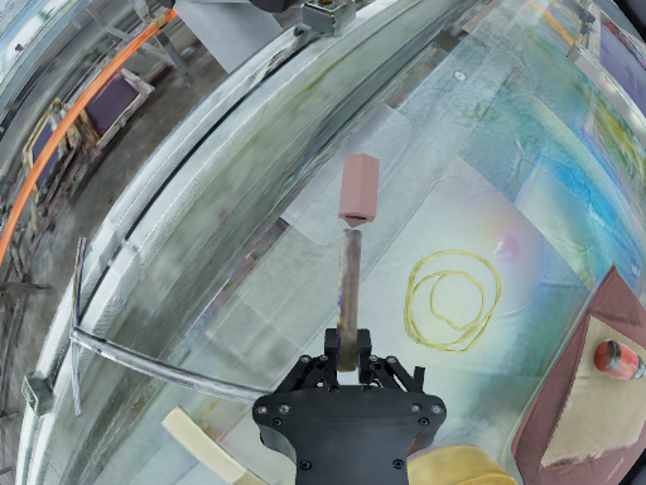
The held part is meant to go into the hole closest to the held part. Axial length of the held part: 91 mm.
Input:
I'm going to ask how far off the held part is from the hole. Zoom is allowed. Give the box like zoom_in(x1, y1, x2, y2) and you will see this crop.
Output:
zoom_in(300, 180, 430, 310)
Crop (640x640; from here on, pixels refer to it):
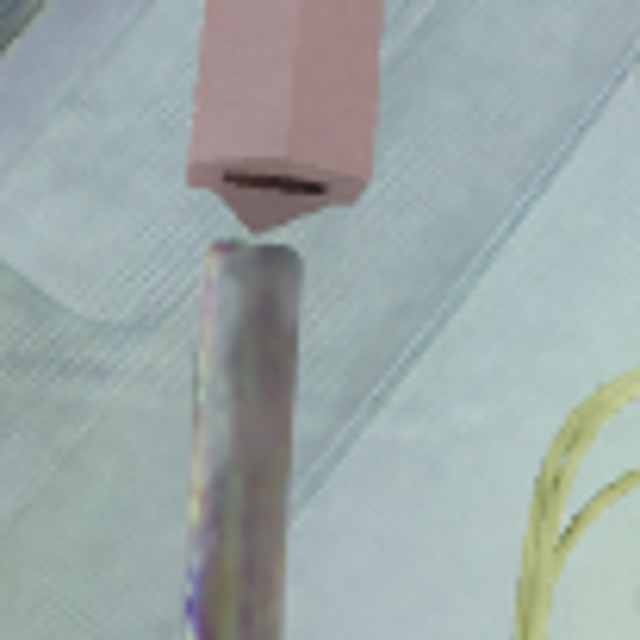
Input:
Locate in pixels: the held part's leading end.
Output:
(252, 244)
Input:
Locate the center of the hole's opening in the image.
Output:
(275, 183)
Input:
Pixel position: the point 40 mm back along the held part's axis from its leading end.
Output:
(242, 561)
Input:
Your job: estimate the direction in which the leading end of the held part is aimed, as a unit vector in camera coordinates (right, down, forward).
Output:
[0.04, -0.99, 0.13]
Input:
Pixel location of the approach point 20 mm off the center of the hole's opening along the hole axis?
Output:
(260, 339)
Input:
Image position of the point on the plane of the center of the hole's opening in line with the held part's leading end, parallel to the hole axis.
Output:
(258, 186)
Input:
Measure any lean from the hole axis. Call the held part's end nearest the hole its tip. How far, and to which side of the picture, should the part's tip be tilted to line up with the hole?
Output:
4° to the right
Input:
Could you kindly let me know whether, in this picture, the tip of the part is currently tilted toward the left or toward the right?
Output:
The tip is tilted toward the left.
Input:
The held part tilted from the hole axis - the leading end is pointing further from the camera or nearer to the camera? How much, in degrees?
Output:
Nearer, 1°
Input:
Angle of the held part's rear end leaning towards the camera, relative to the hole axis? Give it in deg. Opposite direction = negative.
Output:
-1
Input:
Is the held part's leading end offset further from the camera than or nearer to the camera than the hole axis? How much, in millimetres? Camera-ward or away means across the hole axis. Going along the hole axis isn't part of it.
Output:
Unclear from this view: somewhere between 6 mm nearer and 8 mm further. A closer look or another angle would help.
